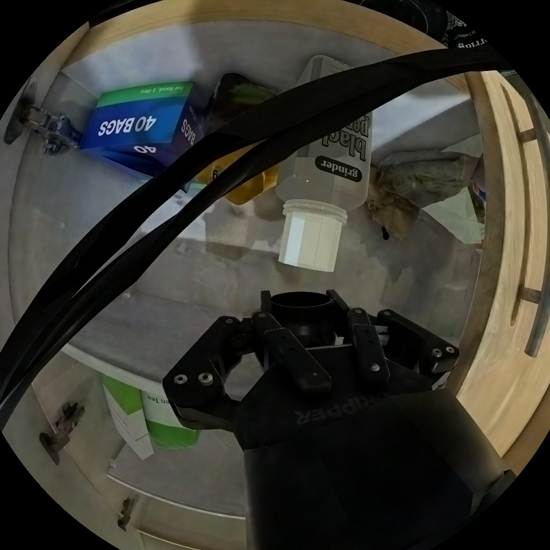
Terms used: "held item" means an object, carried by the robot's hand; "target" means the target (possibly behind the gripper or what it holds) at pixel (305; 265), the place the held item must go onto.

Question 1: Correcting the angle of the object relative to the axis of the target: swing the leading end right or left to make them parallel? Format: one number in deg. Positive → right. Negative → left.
11.5

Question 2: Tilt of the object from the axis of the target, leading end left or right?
left

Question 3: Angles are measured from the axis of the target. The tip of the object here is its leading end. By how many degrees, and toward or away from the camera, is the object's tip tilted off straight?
1.9 degrees, toward the camera.

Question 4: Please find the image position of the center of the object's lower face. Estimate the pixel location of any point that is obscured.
(300, 298)

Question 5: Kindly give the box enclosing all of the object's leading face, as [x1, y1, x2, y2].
[268, 291, 333, 307]

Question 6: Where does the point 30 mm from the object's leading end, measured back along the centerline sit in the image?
(300, 336)

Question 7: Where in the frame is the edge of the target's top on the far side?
(306, 264)

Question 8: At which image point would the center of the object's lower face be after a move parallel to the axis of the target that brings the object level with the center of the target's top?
(307, 266)
